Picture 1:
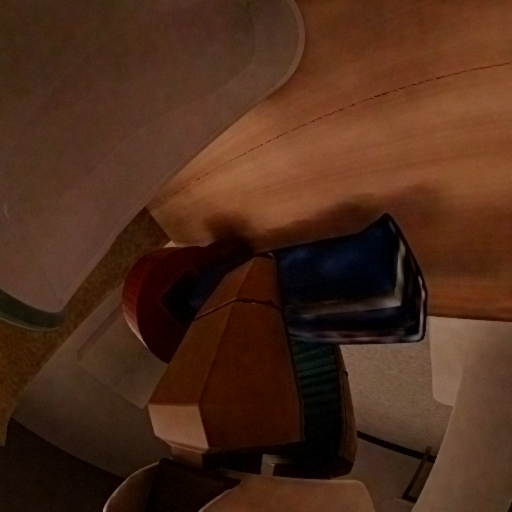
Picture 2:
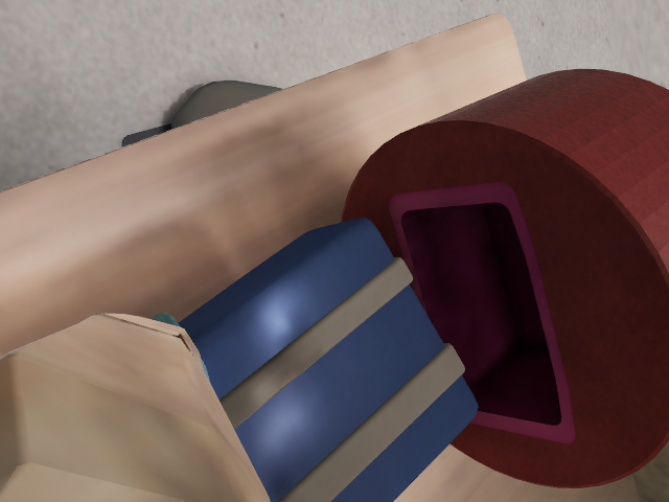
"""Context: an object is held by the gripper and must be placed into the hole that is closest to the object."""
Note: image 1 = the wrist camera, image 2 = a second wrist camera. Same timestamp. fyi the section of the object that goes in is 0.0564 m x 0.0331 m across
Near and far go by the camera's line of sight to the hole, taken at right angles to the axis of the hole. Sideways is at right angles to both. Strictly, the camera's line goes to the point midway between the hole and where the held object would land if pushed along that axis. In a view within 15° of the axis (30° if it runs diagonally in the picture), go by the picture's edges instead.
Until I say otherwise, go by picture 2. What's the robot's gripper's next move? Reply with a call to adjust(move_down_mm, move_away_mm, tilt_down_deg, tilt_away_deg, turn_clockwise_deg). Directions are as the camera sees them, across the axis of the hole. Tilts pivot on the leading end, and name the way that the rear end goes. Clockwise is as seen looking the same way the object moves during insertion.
adjust(12.3, -8.5, -5, -12, 9)
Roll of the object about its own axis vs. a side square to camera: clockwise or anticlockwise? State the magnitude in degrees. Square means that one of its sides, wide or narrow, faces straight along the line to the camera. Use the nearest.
21° clockwise
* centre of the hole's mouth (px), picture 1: (197, 309)
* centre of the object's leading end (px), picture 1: (223, 306)
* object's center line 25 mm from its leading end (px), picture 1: (242, 304)
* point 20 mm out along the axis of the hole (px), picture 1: (210, 315)
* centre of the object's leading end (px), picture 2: (396, 313)
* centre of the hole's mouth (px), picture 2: (479, 315)
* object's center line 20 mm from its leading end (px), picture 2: (339, 362)
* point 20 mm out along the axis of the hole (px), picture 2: (430, 352)
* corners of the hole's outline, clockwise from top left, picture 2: (397, 211), (511, 200), (568, 428), (454, 406)
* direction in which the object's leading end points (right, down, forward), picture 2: [0.72, -0.53, 0.45]
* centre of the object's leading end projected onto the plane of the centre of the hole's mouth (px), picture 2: (432, 289)
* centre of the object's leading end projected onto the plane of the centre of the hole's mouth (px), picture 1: (213, 303)
